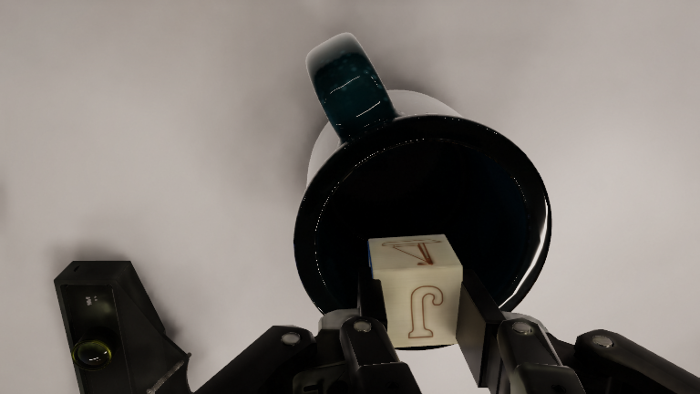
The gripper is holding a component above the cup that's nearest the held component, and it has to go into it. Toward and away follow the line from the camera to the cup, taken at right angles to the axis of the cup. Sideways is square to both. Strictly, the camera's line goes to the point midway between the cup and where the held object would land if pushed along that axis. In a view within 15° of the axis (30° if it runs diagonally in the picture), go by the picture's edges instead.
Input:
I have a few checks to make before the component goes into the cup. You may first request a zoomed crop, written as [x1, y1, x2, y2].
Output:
[160, 4, 550, 394]
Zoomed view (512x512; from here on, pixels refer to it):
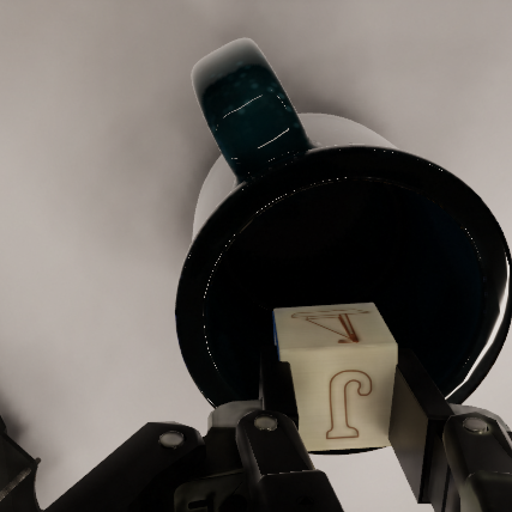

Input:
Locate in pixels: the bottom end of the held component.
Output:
(324, 350)

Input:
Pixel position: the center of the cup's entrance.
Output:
(347, 317)

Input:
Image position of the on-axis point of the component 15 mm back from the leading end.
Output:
(331, 373)

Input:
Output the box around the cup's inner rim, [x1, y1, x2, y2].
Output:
[206, 181, 486, 433]

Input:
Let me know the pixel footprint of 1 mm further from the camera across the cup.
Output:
2.9

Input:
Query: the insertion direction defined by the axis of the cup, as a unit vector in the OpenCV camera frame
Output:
[-0.06, -0.36, 0.93]

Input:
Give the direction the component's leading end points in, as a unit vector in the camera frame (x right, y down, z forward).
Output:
[-0.01, -0.28, 0.96]

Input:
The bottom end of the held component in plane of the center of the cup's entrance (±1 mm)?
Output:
no

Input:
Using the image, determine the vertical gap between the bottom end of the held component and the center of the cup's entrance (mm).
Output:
5.2

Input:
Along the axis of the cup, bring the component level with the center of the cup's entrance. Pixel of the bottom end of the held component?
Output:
(321, 341)

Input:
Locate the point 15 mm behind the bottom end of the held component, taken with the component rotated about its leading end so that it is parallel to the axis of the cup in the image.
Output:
(333, 377)

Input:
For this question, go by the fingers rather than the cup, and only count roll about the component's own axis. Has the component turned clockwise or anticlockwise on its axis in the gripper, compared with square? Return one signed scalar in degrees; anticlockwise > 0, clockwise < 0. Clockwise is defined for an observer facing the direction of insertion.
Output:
5.5

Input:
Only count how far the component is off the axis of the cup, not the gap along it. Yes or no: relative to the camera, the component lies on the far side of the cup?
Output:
Yes

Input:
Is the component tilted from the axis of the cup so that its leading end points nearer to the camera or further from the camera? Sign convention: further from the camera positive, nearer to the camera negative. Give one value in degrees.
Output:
5.5

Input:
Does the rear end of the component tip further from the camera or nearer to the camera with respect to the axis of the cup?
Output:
nearer

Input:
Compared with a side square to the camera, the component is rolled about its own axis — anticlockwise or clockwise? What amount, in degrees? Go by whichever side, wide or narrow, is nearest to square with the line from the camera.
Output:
13.7° clockwise
